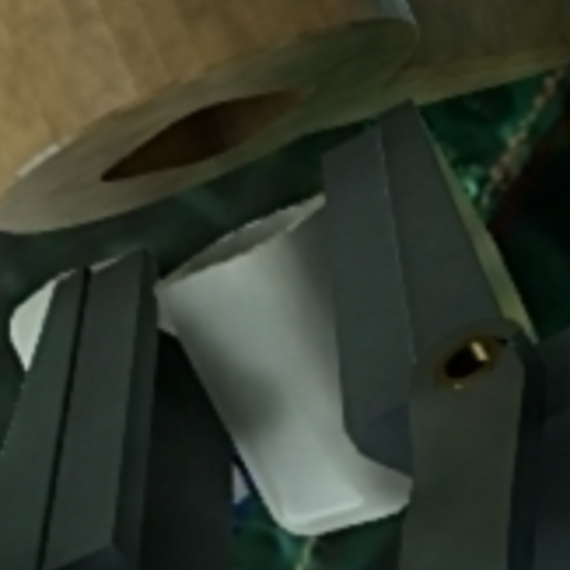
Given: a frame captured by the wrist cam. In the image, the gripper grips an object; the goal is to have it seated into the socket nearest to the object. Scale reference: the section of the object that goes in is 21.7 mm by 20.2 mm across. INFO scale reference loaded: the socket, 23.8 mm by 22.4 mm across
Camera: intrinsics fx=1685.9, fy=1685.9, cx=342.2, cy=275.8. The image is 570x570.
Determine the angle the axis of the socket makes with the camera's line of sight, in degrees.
78
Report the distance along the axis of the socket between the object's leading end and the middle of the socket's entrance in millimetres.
14.0 mm
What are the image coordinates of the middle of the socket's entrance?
(207, 134)
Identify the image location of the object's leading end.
(247, 236)
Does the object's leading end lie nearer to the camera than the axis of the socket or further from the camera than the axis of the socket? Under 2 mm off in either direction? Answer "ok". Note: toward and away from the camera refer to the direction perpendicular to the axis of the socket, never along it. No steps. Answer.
Nearer
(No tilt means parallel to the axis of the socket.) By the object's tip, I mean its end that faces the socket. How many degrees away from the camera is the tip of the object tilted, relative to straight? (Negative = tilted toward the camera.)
-15°
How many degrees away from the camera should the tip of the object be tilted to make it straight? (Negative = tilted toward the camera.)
15°
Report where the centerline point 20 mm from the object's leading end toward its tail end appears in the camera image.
(326, 385)
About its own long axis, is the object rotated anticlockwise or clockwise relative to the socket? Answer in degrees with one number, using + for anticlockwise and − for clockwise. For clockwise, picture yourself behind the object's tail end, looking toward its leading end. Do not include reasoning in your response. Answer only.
-7
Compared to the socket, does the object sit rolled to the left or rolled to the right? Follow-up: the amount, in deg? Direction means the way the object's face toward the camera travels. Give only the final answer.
7° right
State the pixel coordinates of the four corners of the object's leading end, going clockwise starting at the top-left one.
(136, 298), (229, 231), (354, 177), (267, 242)
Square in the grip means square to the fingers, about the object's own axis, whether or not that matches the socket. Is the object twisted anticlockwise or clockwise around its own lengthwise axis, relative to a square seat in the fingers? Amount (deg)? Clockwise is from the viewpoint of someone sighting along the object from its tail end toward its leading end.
22° anticlockwise
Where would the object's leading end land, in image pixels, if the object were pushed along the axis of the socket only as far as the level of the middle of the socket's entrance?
(199, 128)
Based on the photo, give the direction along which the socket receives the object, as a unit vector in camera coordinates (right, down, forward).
[-0.41, -0.91, 0.10]
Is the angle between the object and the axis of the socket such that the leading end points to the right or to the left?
Left
